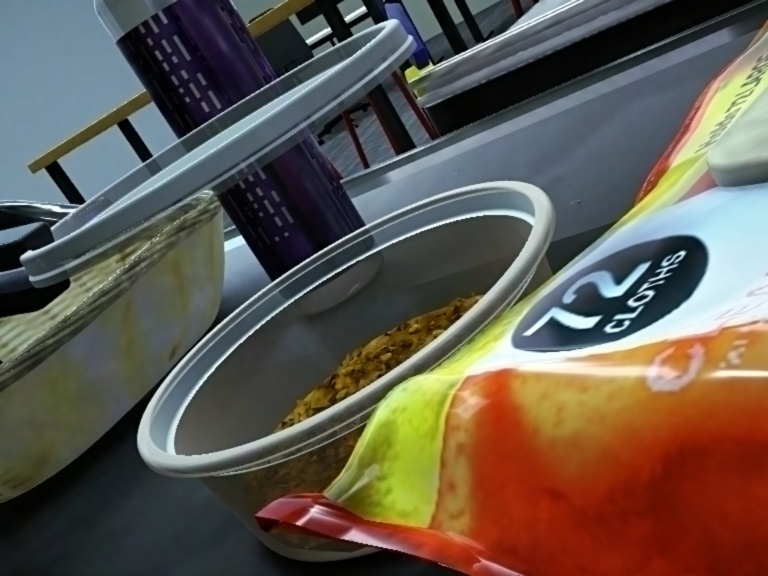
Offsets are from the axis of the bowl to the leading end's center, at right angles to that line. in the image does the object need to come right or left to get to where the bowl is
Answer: right
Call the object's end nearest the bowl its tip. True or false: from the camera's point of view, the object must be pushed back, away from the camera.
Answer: False
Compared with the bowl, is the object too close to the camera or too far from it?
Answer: Too far
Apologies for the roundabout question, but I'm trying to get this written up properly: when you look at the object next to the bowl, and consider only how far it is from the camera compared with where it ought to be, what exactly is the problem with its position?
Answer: It's too far from the camera
